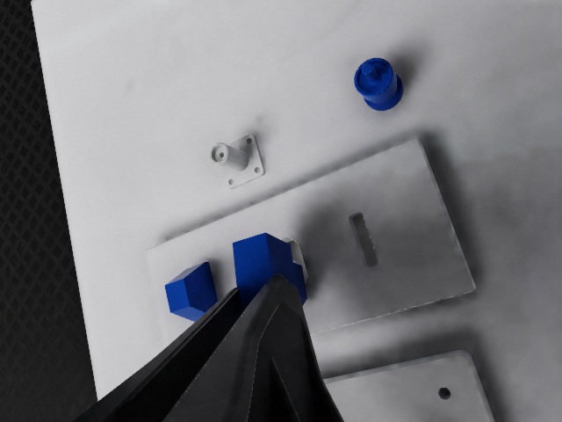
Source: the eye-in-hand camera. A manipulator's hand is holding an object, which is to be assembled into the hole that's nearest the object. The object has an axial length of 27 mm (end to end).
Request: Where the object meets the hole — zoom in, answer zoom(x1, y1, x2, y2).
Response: zoom(210, 200, 390, 380)
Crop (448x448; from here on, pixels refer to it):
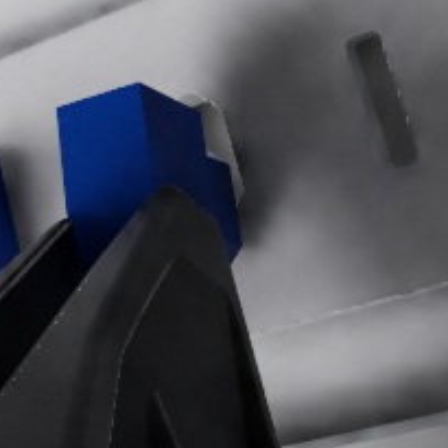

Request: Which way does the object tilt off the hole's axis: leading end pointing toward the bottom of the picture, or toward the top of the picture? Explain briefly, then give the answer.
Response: Leading end at (208, 212)
20 mm back along its center line: (135, 188)
If it were straight, that would be at (138, 221)
The difference has a component of 32.6 px toward the top of the picture
At about 8.42 px/mm, that's 32.6 / 8.42 = 3.9 mm
Its back end leans asin(3.9 / 20) = 11° that way, so its leading end points toward the bottom of the picture
=> Down

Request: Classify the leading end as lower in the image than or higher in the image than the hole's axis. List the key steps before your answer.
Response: Leading end at (208, 212), hole at (200, 159)
Gap along the axis ≈ 2.4 mm
Pushed straight in, it lands at (215, 211)
Its miss has a component of 52.4 px toward the bottom of the picture
Scale that way ≈ 7.3 px/mm
Offset = 52.4 / 7.3 = 7.2 mm
=> Lower

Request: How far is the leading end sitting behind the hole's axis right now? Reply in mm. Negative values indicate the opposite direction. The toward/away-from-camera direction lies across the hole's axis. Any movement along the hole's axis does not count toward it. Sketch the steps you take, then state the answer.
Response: Leading end at (208, 212), hole at (200, 159)
Gap along the axis ≈ 2.4 mm
Pushed straight in, it lands at (215, 211)
Its miss has a component of 10.7 px toward the viewer
Scale that way ≈ 6.56 px/mm
Offset = 10.7 / 6.56 = 1.6 mm
=> -1.6
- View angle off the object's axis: 27°
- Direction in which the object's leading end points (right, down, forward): [0.46, 0.28, 0.84]
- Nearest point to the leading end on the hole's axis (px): (193, 160)
